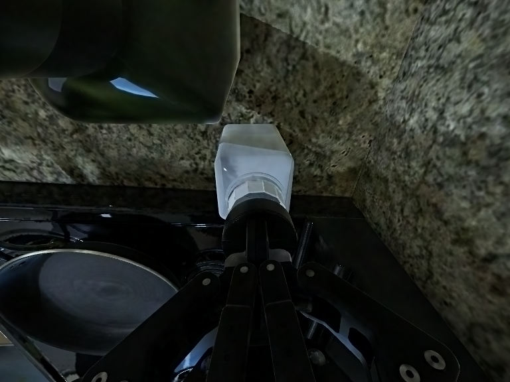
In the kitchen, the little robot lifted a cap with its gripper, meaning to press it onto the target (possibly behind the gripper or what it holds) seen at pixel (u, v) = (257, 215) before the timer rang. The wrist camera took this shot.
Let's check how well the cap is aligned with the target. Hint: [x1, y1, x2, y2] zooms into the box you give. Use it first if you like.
[220, 170, 320, 270]
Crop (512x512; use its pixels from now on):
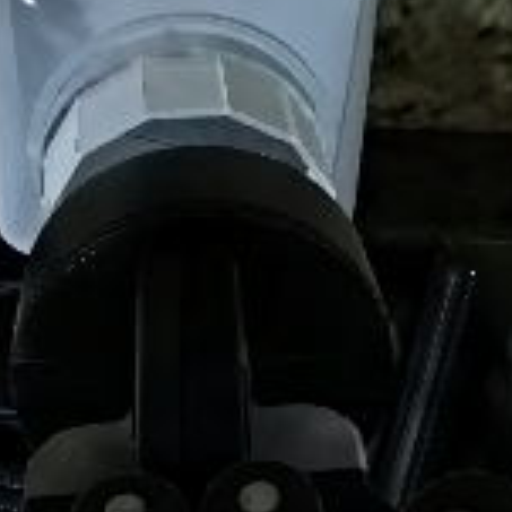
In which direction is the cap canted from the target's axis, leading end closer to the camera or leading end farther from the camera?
Farther
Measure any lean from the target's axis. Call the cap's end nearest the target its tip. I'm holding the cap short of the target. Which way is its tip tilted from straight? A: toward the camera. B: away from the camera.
B
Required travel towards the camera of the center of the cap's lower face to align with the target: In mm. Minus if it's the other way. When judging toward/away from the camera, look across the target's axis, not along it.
5.0
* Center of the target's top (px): (190, 233)
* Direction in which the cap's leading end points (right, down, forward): [-0.04, -0.42, 0.91]
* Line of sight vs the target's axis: 38°
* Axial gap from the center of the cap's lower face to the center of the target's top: 10.3 mm
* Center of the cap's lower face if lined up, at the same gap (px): (194, 274)
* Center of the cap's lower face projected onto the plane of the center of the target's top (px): (192, 257)
